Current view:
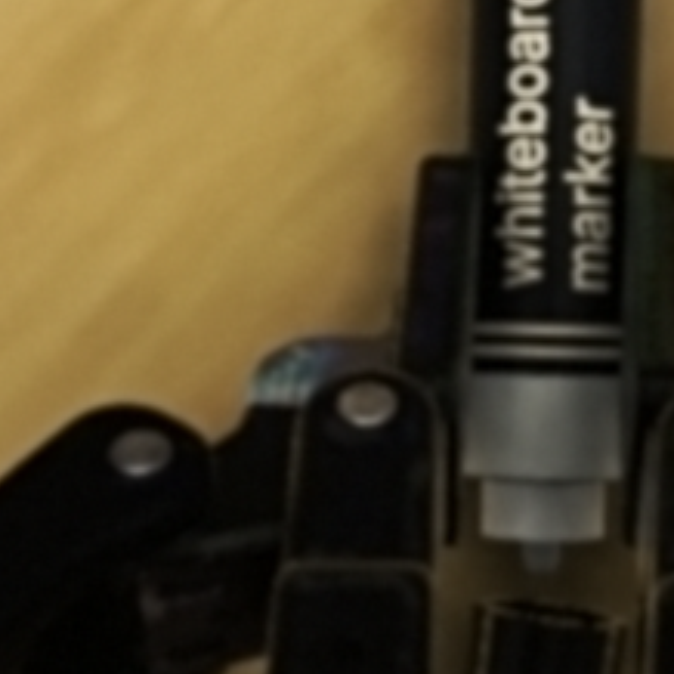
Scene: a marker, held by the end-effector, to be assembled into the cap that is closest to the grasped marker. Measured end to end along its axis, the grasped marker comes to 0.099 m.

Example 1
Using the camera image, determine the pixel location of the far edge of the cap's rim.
(552, 603)

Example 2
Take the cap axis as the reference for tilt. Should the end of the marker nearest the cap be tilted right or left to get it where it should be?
left

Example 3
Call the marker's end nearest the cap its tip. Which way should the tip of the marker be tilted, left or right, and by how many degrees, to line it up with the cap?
Left, 7 degrees

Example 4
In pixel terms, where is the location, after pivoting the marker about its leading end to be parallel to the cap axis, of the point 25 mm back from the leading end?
(574, 342)

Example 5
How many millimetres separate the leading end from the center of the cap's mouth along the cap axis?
3.5 mm

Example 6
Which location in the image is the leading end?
(541, 574)

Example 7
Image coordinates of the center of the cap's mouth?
(551, 611)

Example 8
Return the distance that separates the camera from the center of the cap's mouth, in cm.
20.6 cm

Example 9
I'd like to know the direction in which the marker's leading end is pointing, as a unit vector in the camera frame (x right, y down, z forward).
[-0.03, 1.00, 0.01]

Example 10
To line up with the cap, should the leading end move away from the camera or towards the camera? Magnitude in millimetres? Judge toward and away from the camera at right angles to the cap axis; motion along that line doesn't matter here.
Hard to tell from this view: probably between 10.0 mm towards and 1.0 mm away. A closer look or another angle would help.

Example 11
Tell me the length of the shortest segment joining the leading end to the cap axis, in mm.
2.3
